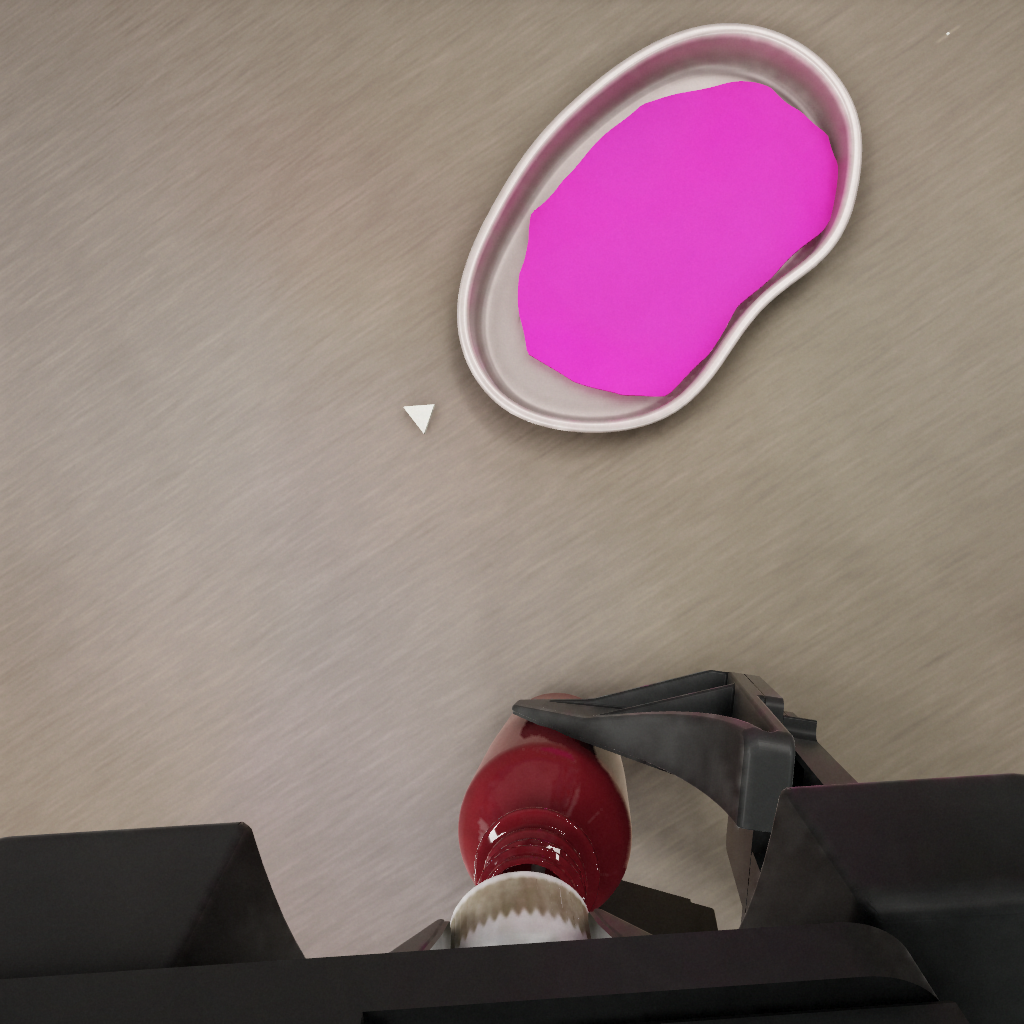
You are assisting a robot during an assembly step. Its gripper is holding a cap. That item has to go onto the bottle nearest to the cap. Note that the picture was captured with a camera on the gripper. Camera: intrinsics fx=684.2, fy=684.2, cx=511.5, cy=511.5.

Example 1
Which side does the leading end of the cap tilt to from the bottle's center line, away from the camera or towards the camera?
towards
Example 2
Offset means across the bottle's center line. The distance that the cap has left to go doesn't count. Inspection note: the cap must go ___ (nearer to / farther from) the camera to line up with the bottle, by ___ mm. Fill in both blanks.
Farther from, 4 mm
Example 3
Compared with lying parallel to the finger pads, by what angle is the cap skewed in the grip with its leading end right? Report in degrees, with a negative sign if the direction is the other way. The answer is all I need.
-1
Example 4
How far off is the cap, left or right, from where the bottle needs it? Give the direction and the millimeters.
1 mm left
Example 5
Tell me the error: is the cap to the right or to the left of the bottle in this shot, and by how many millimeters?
To the left, 1 millimeter
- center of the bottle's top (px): [529, 910]
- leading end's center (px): [520, 929]
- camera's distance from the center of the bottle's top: 18.8 cm
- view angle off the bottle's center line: 26°
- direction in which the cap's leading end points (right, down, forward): [-0.06, -0.25, 0.97]
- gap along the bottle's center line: 17 mm
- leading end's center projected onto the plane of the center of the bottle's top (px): [527, 891]
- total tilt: 22°
